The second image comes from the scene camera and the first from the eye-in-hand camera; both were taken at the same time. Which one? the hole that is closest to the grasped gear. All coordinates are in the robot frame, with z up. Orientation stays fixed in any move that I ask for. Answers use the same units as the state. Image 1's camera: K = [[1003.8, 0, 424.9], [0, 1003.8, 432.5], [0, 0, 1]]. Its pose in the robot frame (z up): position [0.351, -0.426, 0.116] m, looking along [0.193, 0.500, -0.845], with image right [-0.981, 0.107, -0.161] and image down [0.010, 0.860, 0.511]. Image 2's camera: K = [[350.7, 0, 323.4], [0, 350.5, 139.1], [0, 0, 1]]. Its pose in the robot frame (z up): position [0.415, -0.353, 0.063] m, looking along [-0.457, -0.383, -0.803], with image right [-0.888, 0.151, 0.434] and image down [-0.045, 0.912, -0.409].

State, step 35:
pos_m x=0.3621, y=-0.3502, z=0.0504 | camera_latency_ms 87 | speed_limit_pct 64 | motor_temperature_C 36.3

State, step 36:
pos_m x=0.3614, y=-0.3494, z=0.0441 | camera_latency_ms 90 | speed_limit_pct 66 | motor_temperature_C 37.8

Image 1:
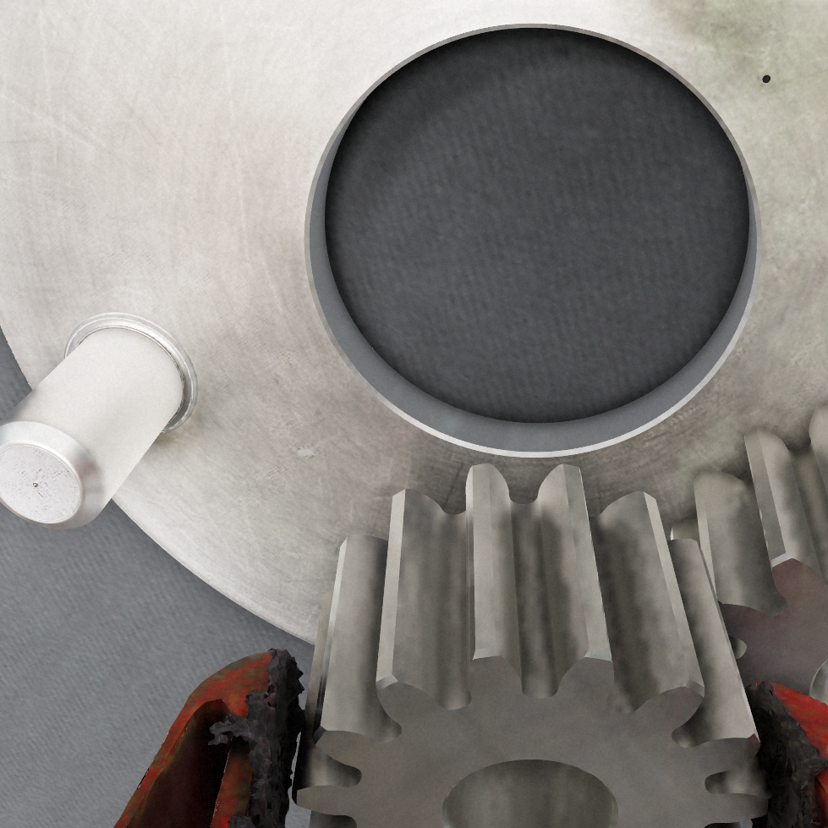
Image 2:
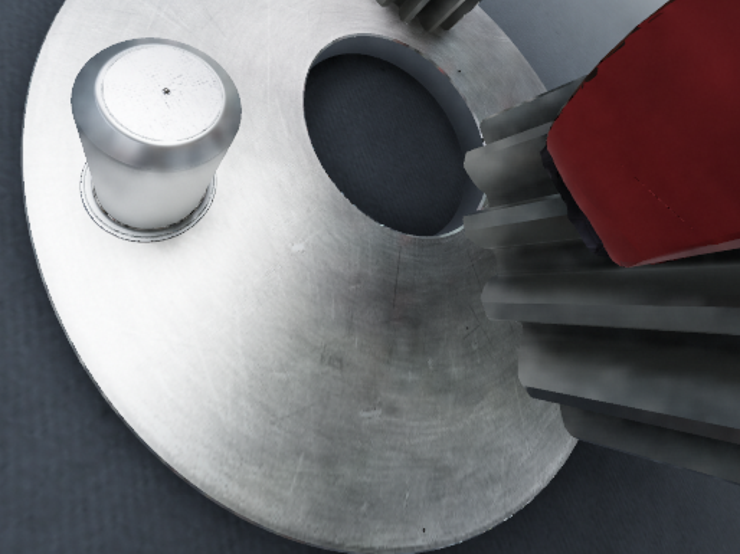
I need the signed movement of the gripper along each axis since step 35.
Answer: x=-0.0007, y=0.0008, z=-0.0063
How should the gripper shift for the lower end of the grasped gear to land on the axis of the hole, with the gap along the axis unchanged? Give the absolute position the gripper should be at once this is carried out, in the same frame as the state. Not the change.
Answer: x=0.3605, y=-0.3810, z=0.0441
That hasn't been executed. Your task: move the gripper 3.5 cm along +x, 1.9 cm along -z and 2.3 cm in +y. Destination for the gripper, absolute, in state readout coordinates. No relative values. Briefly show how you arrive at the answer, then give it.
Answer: Now at x=0.3614, y=-0.3494, z=0.0441
Move by x=0.0350, y=0.0230, z=-0.0190
x: 0.3614 + 0.0350 = 0.3964
y: -0.3494 + 0.0230 = -0.3264
z: 0.0441 - 0.0190 = 0.0251
Answer: x=0.3964, y=-0.3264, z=0.0251
